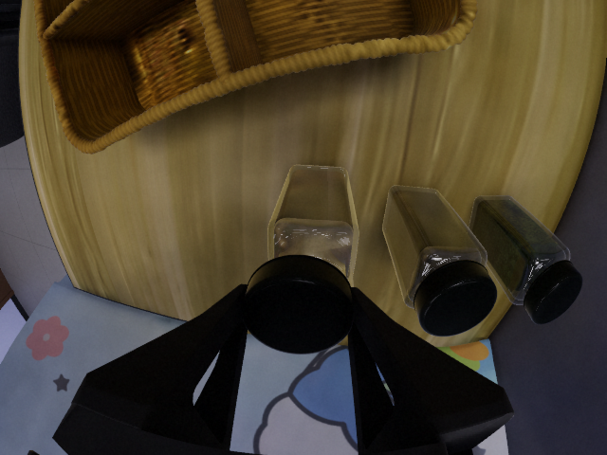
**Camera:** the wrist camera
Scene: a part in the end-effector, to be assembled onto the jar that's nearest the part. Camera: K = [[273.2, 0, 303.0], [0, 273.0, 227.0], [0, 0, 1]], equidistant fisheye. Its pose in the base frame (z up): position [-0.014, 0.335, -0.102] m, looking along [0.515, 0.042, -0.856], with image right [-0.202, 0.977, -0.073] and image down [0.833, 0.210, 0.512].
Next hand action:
Tilt the part's back end 5° away from the camera, pivoting on its leading end. Move the part 0.38 cm right. Then guide it straight on.

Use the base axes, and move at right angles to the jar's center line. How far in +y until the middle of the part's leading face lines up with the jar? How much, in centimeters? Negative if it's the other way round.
0.36

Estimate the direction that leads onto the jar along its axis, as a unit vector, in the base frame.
[0.00, 0.00, -1.00]

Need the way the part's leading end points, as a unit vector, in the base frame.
[0.08, 0.00, -1.00]

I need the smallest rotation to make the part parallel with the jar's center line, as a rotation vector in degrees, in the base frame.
[0, 5, 0]

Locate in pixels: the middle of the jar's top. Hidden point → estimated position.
[309, 290]

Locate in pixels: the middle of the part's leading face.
[299, 298]

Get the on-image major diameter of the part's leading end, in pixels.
106 px

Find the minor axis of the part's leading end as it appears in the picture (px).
79 px

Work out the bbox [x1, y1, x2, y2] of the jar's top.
[264, 255, 353, 319]

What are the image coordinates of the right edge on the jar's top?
[353, 294]

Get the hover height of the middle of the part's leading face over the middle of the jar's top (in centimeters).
0.44 cm

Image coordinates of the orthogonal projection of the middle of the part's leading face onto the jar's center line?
[308, 298]

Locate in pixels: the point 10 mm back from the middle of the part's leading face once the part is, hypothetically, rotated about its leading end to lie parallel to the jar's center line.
[296, 317]

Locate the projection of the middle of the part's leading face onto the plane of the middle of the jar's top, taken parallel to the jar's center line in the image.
[300, 291]
